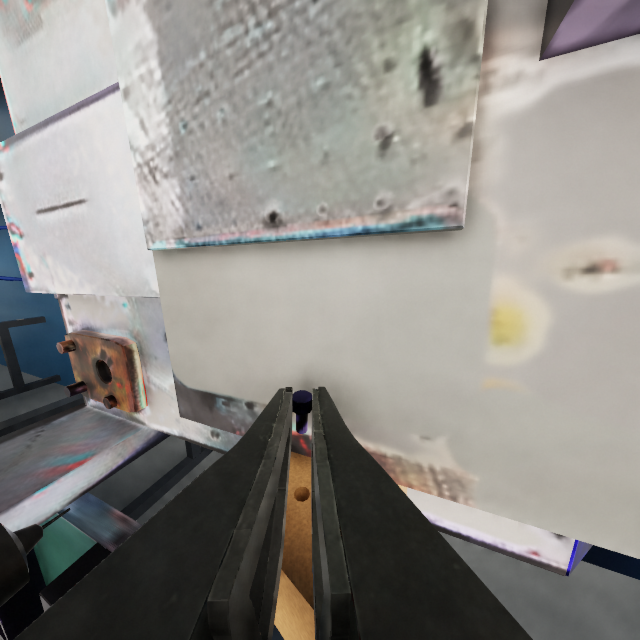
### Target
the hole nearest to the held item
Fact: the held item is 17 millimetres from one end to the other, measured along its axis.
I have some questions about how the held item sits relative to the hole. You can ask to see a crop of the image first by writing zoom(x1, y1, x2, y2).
zoom(230, 390, 380, 540)
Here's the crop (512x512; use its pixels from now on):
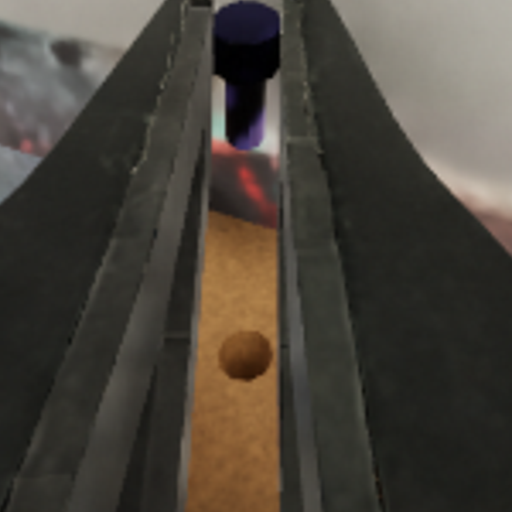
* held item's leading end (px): (245, 138)
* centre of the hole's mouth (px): (245, 354)
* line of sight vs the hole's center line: 41 deg
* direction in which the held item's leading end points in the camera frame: [-0.03, 0.95, 0.30]
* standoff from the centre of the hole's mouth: 28.4 mm
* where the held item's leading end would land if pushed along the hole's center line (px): (246, 328)
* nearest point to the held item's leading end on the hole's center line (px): (244, 159)
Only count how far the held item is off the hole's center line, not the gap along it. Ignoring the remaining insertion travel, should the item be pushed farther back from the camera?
No.
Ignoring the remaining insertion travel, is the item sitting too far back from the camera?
Yes.
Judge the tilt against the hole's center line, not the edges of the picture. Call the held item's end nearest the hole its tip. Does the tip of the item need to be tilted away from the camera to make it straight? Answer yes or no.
no
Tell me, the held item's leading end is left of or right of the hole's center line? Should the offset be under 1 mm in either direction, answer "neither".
neither
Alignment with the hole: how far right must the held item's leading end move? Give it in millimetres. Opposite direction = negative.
-0.1
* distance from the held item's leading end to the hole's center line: 3.7 mm
